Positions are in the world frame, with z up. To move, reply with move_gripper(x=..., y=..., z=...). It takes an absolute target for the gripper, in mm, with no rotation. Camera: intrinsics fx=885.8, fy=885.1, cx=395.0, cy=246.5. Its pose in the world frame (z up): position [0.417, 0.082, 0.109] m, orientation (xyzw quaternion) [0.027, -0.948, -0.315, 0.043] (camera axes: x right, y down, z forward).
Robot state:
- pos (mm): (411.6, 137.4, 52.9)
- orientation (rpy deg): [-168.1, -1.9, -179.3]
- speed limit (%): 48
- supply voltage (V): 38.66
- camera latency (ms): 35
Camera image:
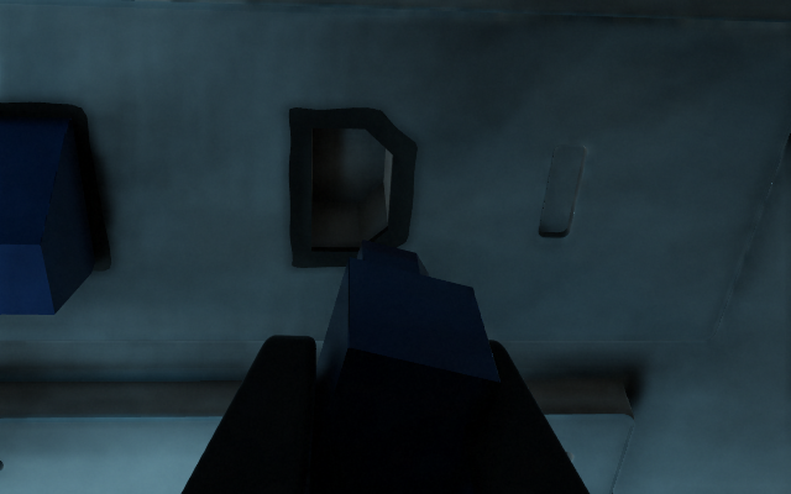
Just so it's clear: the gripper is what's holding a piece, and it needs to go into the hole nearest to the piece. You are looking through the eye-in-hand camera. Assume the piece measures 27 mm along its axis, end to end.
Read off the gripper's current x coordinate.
411.6

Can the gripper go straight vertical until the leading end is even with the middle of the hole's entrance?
move_gripper(x=411.6, y=137.4, z=29.1)

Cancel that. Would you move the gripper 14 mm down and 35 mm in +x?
move_gripper(x=446.6, y=137.4, z=38.9)
